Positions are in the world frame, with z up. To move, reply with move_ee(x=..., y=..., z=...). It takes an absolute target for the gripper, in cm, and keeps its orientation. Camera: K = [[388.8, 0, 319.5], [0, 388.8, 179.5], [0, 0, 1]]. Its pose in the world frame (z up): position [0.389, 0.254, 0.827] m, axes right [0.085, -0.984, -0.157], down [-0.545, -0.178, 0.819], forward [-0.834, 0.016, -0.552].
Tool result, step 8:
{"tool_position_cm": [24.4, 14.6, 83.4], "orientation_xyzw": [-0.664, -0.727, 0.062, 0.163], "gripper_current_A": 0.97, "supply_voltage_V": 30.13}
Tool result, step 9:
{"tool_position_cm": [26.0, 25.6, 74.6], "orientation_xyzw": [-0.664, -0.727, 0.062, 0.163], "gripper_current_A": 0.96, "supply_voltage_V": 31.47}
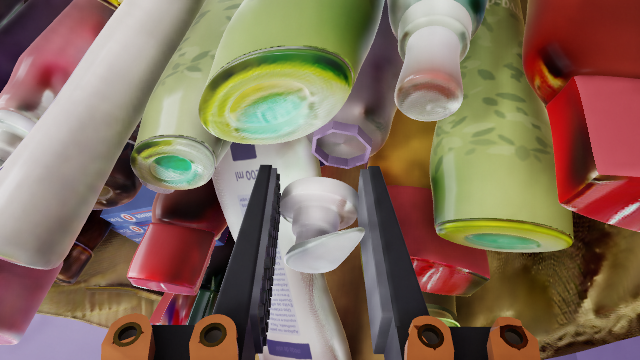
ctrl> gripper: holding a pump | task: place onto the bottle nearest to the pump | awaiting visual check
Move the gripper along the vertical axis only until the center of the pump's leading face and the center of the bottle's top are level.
move_ee(x=26.0, y=25.6, z=72.3)
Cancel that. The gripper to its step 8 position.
move_ee(x=24.4, y=14.6, z=83.4)
